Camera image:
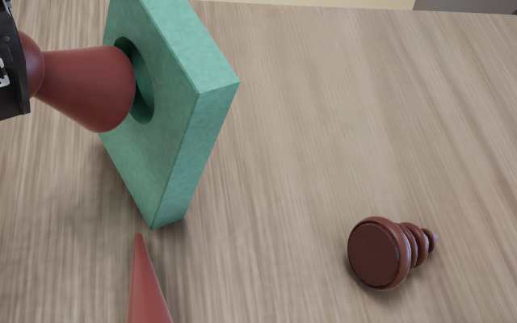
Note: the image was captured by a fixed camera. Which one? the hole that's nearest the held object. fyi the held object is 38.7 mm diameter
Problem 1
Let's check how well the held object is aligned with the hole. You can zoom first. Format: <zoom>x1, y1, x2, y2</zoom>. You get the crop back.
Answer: <zoom>10, 0, 210, 200</zoom>
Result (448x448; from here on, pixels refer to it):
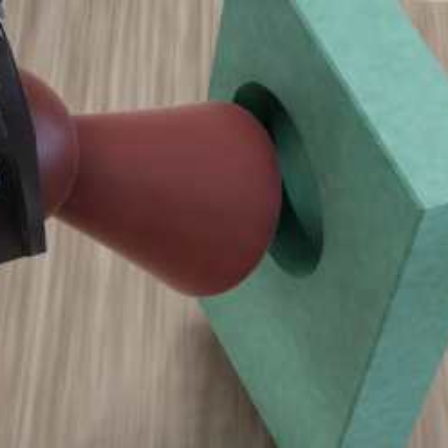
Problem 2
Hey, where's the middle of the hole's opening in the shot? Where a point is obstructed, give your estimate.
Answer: x=274, y=181
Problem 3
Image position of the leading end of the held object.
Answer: x=215, y=201
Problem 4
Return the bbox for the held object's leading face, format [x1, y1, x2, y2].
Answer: [147, 104, 286, 297]
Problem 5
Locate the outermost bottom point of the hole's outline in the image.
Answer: x=303, y=278
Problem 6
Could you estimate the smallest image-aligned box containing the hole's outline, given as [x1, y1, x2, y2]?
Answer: [229, 81, 323, 278]
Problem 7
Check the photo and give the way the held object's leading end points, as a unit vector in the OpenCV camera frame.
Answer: [0.57, 0.06, 0.82]
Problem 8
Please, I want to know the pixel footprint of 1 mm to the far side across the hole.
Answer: 1.9
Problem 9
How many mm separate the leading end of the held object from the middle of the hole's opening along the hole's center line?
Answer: 12.2 mm
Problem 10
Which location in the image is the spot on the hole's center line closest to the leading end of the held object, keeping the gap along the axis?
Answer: x=218, y=197
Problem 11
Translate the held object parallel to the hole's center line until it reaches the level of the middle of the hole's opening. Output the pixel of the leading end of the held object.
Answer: x=271, y=185
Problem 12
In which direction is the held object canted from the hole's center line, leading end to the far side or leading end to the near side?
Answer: Far side
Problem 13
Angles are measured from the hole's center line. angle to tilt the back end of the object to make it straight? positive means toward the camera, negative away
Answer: -26°
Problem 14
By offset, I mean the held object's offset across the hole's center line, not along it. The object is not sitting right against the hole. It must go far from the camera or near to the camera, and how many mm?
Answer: Near to the camera, by 2.4 mm.
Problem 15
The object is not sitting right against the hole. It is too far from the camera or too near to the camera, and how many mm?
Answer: Too far from the camera, by 2.4 mm.
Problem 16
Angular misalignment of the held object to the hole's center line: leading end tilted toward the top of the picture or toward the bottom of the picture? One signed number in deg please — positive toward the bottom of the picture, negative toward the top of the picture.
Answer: 19
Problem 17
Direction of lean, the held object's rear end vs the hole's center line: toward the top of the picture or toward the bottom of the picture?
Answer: Up
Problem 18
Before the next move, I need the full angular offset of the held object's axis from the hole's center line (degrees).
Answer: 32°
